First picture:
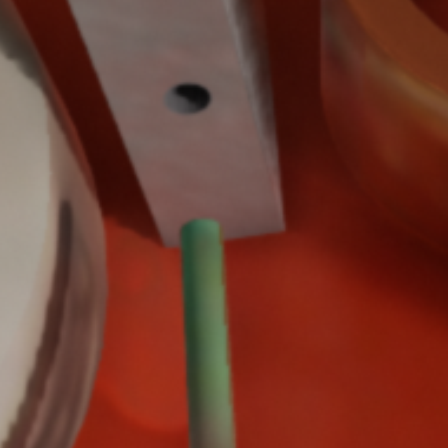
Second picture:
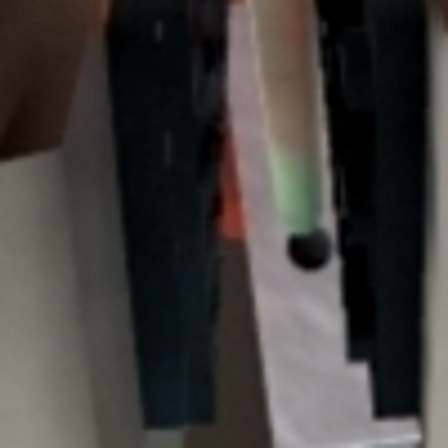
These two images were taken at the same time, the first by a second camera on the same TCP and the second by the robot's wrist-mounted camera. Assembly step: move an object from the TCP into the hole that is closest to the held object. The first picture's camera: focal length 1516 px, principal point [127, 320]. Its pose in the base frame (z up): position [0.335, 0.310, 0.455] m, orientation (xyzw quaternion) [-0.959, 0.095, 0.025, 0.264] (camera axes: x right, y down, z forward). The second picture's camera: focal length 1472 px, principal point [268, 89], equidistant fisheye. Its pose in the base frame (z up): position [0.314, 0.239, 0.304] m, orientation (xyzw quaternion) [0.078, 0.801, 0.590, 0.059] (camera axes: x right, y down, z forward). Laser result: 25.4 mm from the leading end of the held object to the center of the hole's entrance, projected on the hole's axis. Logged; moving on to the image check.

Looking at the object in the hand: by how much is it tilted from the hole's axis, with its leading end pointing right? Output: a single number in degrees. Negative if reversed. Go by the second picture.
0

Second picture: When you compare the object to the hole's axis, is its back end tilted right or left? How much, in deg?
0°

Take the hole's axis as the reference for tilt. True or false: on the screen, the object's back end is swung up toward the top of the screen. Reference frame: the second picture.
True
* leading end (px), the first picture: [201, 228]
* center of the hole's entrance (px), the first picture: [187, 98]
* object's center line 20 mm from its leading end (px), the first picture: [207, 344]
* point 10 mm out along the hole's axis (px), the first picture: [190, 148]
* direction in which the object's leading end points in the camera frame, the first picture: [-0.02, -0.89, 0.45]
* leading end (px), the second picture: [299, 211]
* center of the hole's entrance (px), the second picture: [310, 247]
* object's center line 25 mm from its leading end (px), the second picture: [295, 156]
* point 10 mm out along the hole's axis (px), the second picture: [308, 235]
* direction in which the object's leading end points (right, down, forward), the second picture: [0.04, 0.35, 0.93]
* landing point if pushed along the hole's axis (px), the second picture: [303, 245]
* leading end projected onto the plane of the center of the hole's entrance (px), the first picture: [193, 100]
